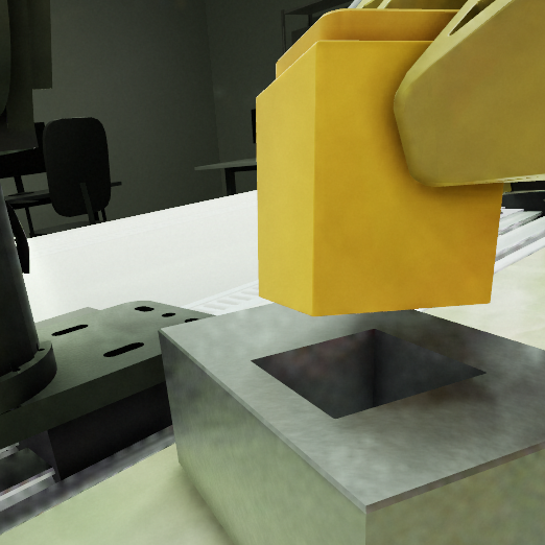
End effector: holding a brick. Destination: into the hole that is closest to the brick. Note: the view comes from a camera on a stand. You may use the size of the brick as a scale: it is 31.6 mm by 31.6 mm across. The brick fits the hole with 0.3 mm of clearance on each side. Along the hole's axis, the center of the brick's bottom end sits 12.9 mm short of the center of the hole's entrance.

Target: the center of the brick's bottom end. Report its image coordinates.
(360, 299)
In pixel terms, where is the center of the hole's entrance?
(358, 366)
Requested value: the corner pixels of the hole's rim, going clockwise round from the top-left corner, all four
(249, 360), (374, 328), (487, 372), (334, 419)
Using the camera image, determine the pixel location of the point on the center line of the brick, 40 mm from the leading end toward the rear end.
(370, 62)
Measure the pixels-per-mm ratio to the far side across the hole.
2.0
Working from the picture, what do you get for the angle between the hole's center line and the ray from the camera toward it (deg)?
67.1°
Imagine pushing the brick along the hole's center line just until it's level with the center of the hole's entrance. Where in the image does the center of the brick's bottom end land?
(359, 361)
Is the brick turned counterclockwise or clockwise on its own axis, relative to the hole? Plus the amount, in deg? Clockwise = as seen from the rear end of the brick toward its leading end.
Clockwise, 10.2°
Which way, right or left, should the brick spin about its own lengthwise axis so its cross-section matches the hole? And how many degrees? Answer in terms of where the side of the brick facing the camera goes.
Right, 10.2°
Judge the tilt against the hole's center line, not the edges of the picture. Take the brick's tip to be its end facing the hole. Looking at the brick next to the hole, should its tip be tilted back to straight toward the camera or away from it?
Its tip should be tilted back away from the camera.
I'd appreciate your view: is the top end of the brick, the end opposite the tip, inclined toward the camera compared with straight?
No
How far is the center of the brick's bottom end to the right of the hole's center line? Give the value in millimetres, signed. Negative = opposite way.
+0.3
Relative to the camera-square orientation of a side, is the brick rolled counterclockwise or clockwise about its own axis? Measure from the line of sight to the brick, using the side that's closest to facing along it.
Counterclockwise
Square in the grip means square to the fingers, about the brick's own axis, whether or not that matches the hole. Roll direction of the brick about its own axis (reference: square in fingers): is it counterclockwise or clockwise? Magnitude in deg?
Clockwise, 11.3°
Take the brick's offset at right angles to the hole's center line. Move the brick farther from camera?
No
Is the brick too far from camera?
Yes
